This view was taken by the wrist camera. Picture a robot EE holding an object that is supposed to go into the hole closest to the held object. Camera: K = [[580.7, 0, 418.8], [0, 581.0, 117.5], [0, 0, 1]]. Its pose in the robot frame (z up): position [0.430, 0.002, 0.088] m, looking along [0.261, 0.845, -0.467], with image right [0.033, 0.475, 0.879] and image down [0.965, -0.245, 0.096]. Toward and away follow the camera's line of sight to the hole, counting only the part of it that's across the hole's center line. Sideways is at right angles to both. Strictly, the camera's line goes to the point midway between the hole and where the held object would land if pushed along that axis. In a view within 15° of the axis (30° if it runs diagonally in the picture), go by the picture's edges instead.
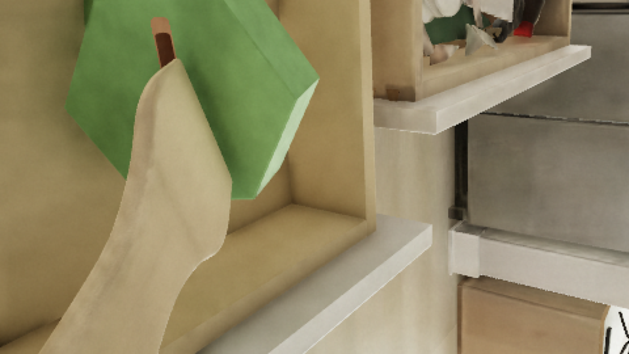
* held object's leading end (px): [204, 121]
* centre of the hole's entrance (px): [177, 104]
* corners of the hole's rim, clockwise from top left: [154, 32], [169, 32], [198, 170], [183, 170]
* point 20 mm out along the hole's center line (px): [152, 118]
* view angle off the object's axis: 16.3°
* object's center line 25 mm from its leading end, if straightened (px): [176, 142]
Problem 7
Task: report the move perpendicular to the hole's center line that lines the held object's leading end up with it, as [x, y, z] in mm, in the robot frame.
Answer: [-6.6, -5.6, -12.5]
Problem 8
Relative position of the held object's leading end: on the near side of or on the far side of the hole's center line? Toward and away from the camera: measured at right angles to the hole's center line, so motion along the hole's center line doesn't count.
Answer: near side
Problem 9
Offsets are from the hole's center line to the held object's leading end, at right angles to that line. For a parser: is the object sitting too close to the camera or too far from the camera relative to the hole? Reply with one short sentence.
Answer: It is too close to the camera.
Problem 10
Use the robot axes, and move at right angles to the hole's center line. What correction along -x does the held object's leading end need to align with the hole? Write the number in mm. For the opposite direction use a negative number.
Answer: 6.6
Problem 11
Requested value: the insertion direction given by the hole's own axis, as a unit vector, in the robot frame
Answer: [-0.06, 0.92, -0.38]
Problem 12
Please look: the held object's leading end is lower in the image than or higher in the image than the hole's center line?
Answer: lower
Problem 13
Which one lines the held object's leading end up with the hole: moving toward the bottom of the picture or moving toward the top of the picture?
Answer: up
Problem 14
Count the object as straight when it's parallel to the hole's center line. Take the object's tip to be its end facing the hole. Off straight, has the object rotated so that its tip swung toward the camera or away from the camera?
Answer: Away from the camera
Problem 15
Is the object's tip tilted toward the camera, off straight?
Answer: No.
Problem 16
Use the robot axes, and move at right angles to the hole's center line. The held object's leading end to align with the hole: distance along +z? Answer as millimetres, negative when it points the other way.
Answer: -12.5
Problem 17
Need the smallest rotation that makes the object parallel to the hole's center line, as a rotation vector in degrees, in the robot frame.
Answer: [19, 2, 2]
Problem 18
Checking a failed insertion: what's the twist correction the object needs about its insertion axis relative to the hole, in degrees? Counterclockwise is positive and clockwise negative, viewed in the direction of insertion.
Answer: -12.1°
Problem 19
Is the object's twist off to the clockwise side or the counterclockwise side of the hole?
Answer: counterclockwise
